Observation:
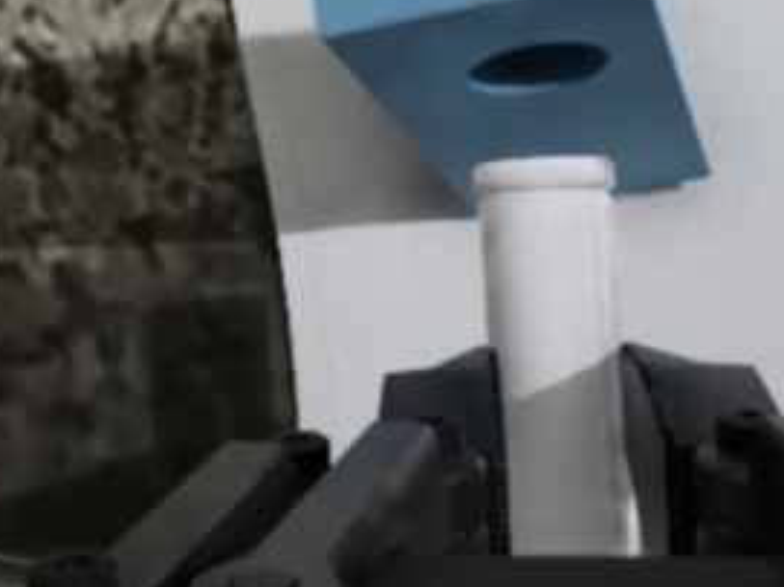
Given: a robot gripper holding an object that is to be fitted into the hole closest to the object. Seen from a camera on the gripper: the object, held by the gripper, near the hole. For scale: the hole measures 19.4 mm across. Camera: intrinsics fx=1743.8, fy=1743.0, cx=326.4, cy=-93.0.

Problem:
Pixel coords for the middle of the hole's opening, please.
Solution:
(537, 69)

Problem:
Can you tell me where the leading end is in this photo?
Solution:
(542, 163)

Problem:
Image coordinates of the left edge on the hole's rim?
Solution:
(465, 80)

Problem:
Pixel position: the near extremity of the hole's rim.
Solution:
(533, 45)

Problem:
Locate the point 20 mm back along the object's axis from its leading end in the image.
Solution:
(553, 319)

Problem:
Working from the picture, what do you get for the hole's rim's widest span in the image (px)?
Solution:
145

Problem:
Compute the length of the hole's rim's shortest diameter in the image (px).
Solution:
47

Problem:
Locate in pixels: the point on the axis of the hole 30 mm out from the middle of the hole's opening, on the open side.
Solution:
(576, 289)

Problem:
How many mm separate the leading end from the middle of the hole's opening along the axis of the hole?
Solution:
13.0 mm

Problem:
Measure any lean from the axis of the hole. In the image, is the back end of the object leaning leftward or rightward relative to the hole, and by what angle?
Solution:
Leftward, 6°

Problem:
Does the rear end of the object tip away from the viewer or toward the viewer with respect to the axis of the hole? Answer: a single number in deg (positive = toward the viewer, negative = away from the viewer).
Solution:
-11

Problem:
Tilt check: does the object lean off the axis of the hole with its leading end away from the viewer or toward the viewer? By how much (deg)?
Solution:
11° toward
